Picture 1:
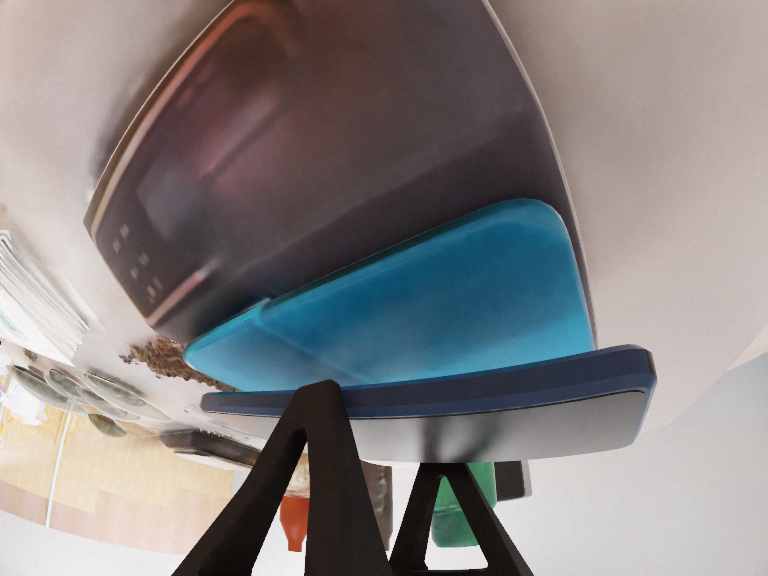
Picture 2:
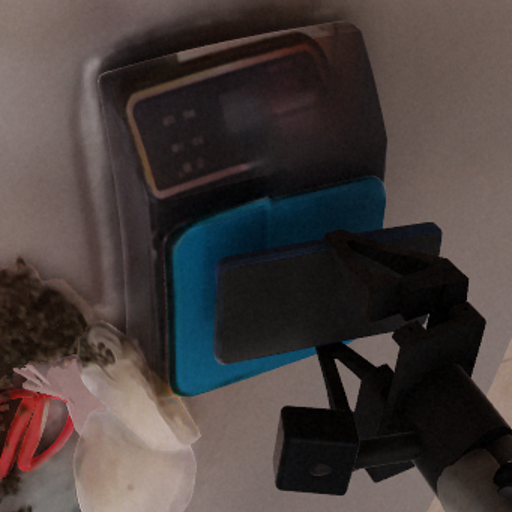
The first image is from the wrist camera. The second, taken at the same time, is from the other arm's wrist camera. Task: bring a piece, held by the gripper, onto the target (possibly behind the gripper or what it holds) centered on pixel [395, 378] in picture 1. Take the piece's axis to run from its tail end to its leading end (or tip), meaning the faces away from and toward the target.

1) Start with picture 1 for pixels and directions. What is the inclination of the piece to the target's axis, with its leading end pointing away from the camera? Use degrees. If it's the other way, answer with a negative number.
-1.6

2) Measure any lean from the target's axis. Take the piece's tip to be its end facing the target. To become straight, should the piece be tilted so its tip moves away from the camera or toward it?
It should be tilted so its tip moves away from the camera.

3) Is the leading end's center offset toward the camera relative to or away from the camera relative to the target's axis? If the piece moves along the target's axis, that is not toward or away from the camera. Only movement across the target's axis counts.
Toward

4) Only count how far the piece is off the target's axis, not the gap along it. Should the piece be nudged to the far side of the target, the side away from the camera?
Yes

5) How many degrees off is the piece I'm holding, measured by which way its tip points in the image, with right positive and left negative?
8.2°

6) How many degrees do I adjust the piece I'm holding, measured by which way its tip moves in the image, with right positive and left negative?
-8.2°

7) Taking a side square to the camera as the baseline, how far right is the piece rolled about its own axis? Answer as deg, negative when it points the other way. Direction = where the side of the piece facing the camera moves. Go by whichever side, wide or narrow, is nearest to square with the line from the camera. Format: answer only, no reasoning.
-34.9
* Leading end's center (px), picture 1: (394, 422)
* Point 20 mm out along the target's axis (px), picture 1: (396, 418)
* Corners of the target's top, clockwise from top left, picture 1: (173, 360), (549, 185), (597, 372), (347, 431)
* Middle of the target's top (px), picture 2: (282, 292)
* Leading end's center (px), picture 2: (328, 287)
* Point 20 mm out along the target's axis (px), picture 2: (299, 313)
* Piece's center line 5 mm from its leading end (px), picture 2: (331, 293)
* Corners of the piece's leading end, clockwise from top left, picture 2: (212, 257), (436, 219), (420, 317), (212, 358)
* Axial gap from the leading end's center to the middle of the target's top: 29 mm
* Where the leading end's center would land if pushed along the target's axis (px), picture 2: (301, 258)
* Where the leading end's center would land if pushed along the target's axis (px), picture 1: (393, 351)

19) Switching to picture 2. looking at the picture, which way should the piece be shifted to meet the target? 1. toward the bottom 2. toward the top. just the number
1

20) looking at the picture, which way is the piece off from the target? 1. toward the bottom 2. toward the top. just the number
2
